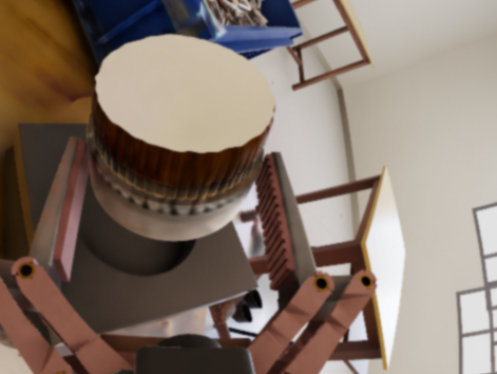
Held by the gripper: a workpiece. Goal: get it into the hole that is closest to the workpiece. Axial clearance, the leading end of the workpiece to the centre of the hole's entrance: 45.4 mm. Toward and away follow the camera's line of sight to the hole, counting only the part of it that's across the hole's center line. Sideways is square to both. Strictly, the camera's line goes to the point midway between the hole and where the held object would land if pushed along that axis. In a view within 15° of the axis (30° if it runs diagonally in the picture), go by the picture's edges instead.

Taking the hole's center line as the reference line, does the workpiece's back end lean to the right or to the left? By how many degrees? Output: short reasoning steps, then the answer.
Leading end at [170, 170]
50 mm back along its center line: [183, 96]
If it were straight, that would be at [223, 108]
The difference has a component of 37.1 px to the left
At about 2.4 px/mm, that's 37.1 / 2.4 = 15.5 mm
Its back end leans asin(15.5 / 50) = 18° that way, so its leading end points to the right
Final answer: 18° left
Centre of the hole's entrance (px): [137, 208]
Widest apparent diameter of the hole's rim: 139 px
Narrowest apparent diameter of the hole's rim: 113 px
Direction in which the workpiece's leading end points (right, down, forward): [-0.13, 0.61, 0.78]
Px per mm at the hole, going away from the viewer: 1.3
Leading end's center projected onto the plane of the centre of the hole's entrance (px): [136, 209]
